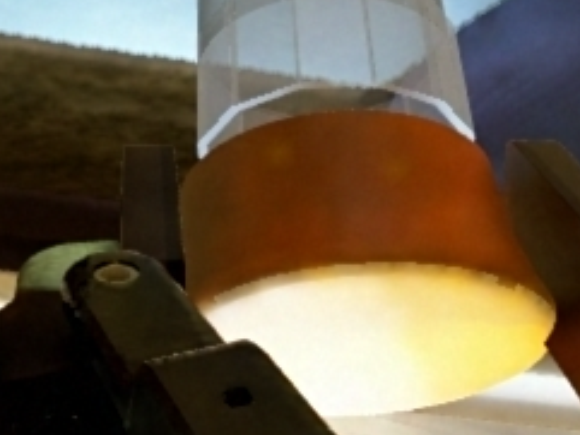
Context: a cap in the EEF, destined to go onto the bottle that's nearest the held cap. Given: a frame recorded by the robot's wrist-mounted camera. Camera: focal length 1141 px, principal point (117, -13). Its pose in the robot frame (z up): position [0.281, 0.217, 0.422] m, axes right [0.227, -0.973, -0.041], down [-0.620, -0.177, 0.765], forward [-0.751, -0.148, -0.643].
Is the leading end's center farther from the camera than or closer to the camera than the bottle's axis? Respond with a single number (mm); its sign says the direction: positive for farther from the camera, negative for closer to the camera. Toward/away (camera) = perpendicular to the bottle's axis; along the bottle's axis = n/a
0

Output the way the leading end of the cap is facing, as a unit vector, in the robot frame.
[0.01, 0.05, -1.00]

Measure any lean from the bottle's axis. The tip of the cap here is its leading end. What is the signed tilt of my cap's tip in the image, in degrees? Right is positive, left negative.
-2°

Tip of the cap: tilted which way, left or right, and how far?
2° to the left

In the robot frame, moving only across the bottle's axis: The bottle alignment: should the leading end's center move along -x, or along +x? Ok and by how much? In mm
0 mm

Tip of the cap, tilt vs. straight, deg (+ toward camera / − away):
2°

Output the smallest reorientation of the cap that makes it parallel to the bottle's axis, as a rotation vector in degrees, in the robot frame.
[-3, 1, 0]

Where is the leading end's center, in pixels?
(333, 192)

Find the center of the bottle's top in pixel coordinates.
(333, 159)

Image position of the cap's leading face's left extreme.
(180, 206)

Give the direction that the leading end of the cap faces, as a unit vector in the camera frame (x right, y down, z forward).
[0.00, -0.78, 0.63]

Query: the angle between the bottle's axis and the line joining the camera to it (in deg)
59

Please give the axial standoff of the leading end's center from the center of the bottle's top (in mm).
6

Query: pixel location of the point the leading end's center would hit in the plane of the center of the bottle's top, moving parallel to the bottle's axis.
(330, 159)

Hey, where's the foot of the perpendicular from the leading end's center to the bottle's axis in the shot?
(336, 192)
